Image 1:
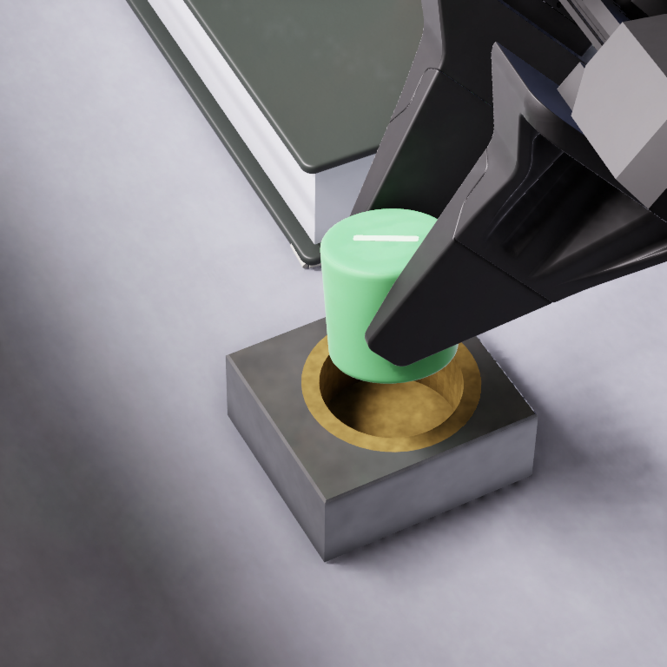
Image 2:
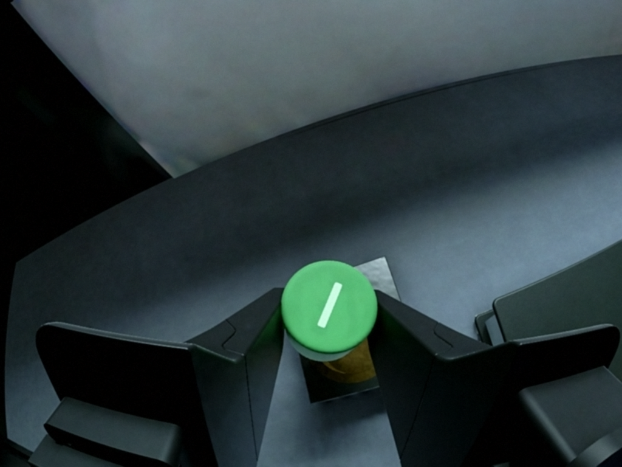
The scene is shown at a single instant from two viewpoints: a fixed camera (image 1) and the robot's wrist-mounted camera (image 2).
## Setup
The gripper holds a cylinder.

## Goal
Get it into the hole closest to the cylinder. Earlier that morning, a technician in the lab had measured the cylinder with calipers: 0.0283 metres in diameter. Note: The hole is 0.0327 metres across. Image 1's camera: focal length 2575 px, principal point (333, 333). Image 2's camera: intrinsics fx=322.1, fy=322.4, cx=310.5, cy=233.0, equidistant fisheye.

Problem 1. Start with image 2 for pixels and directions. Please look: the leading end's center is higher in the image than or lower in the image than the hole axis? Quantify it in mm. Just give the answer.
Higher, 2 mm
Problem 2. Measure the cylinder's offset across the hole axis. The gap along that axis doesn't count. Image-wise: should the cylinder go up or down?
Down
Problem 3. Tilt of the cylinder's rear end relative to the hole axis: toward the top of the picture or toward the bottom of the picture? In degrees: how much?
0°
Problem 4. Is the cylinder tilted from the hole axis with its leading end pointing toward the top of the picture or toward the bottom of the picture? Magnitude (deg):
0°
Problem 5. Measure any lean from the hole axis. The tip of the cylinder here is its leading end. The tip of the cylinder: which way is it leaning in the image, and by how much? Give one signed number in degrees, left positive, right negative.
16°
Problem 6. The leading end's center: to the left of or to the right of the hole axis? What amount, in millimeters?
Left, 7 mm
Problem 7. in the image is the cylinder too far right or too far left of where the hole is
too far left
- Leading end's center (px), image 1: (393, 350)
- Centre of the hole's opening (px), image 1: (391, 382)
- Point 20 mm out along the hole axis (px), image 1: (393, 322)
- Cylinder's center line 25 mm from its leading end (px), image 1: (386, 252)
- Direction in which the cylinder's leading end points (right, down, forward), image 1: [0.07, 0.84, 0.53]
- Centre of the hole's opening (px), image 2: (349, 335)
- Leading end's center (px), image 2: (323, 323)
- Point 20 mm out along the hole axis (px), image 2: (341, 327)
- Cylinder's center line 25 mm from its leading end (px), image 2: (329, 307)
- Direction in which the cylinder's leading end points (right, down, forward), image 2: [-0.03, 0.46, 0.89]
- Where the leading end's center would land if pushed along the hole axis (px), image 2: (333, 331)
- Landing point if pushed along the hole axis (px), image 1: (391, 406)
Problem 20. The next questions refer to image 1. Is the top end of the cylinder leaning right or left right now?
Left
